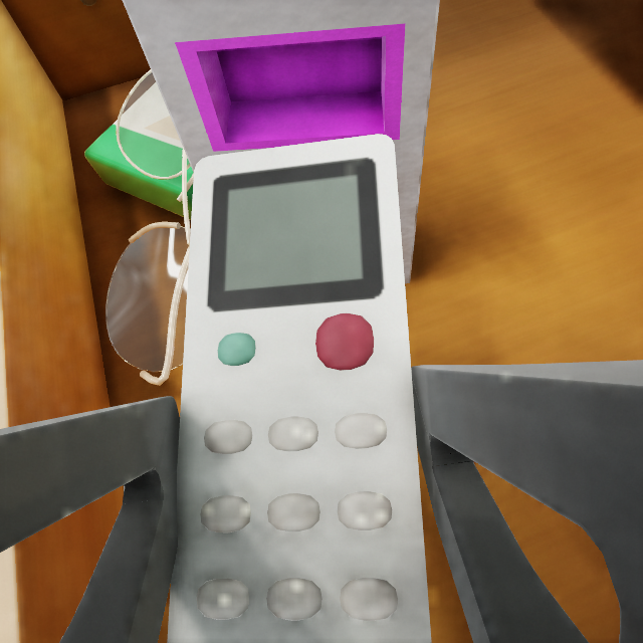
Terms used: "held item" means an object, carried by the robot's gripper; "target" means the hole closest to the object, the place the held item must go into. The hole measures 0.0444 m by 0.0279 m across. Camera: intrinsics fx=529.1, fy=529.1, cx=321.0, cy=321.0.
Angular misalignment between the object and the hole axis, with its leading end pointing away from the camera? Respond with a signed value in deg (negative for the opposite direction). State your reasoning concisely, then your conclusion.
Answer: If it were straight, the object would be seen about 46° from end-on
It's seen about 56° from end-on
Its rear end leans 56 - 46 = 10° further from the camera, so its leading end points nearer to the camera
So: -10
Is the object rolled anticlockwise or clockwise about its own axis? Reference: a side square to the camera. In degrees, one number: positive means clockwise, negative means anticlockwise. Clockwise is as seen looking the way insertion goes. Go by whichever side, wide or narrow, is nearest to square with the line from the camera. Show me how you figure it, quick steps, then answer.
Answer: Across its leading end, its midline runs from (217,189) to (393,168)
Square to the camera, that would run from (212,179) to (392,178)
So it's rolled about 11° anticlockwise
So: -11
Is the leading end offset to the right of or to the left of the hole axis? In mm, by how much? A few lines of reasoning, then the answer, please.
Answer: Leading end at (303,179), hole at (297,95)
Gap along the axis ≈ 32.8 mm
Pushed straight in, it lands at (306,79)
Its miss has a component of 8.3 px to the right
Scale that way ≈ 3.99 px/mm
Offset = 8.3 / 3.99 = 2.1 mm
So: 2.1 mm right
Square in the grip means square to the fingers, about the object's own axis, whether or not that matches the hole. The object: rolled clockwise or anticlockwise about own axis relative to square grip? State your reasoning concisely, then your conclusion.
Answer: Across its leading end, its midline runs from (217,189) to (393,168)
Square in the fingers, that would run from (214,184) to (393,174)
So it's rolled about 6° anticlockwise
So: Anticlockwise
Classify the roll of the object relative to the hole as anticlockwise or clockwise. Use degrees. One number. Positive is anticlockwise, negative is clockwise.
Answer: 5
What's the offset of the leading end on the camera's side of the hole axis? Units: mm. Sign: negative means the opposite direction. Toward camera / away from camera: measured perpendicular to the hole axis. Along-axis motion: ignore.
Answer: 4.6
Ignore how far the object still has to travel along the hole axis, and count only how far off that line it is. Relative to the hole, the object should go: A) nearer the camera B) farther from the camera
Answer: B
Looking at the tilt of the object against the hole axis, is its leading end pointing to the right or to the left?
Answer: Left
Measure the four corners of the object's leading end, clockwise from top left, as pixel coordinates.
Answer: (196,157), (391,132), (395,198), (234,216)
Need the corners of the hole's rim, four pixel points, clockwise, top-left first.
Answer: (196,51), (386,36), (384,132), (225,143)
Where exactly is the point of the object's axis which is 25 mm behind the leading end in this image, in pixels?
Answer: (304,285)
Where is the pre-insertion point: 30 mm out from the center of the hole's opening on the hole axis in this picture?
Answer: (293,184)
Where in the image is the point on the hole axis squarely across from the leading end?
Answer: (293,193)
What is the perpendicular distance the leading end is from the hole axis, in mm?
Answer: 5.1
